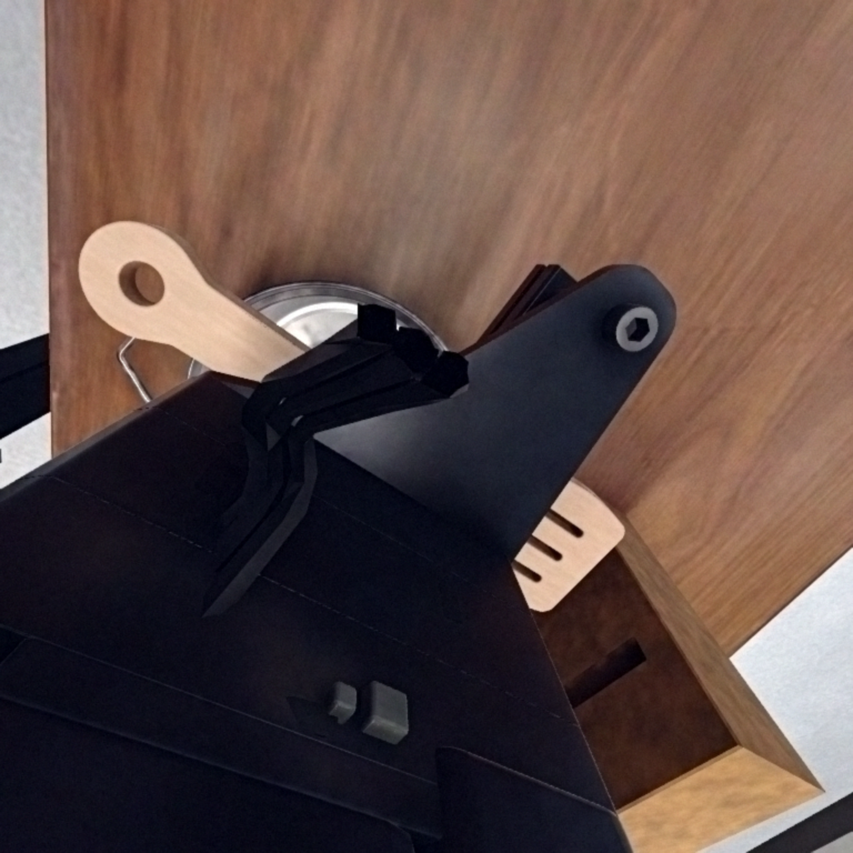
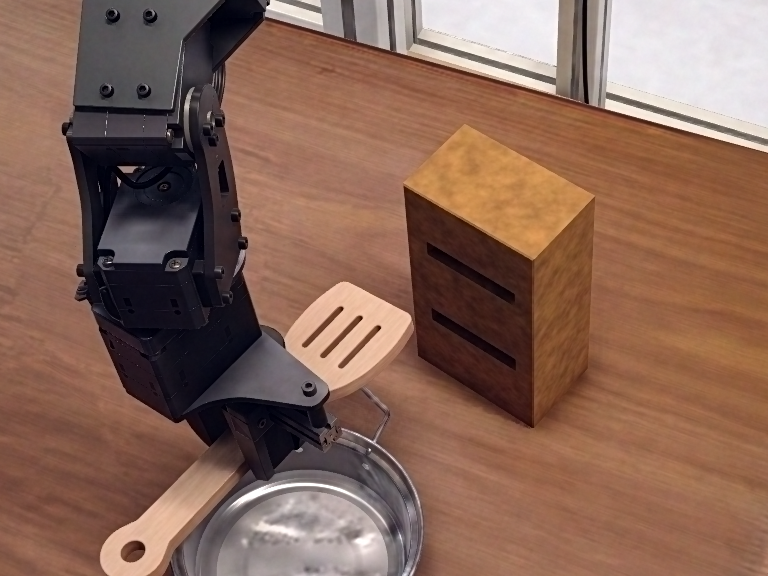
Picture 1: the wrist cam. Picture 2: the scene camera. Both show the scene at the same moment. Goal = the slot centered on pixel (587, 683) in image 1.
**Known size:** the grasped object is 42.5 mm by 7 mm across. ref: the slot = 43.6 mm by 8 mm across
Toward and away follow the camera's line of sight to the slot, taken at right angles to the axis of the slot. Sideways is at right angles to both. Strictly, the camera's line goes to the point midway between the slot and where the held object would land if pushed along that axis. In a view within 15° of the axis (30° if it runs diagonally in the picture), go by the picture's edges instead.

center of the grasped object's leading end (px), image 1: (582, 568)
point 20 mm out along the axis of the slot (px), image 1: (544, 660)
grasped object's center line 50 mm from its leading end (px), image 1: (461, 488)
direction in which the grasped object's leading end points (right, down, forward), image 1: [0.79, 0.55, 0.27]
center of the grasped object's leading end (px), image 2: (380, 302)
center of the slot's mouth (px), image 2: (470, 273)
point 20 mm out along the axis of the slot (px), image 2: (438, 306)
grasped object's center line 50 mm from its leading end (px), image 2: (298, 387)
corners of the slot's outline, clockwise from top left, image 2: (426, 241), (514, 294), (514, 306), (427, 254)
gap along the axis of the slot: 24.3 mm
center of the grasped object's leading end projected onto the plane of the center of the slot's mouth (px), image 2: (418, 264)
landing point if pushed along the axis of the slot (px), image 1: (631, 599)

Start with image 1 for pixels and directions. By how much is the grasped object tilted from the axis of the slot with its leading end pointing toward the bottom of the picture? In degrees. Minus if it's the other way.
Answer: +1

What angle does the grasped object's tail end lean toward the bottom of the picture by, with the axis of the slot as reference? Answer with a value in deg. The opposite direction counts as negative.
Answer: -1

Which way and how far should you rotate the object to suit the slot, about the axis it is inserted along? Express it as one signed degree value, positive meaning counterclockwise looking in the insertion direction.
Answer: -7°

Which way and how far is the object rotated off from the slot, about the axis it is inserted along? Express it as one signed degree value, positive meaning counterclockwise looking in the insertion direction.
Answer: +7°

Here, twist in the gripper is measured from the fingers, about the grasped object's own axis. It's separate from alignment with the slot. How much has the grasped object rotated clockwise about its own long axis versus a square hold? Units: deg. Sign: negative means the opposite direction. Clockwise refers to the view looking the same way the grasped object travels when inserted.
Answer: 0

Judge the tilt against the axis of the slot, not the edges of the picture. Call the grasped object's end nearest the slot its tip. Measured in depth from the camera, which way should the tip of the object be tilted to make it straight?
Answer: Away from the camera

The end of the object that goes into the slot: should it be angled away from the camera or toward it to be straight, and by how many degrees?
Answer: Away from the camera, 2°

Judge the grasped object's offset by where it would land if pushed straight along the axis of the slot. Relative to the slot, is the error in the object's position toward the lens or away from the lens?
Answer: Toward the lens

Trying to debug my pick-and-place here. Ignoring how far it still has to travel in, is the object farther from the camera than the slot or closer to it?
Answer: Closer

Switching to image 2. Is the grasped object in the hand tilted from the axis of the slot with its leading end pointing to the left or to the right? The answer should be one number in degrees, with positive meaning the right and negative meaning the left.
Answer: -1
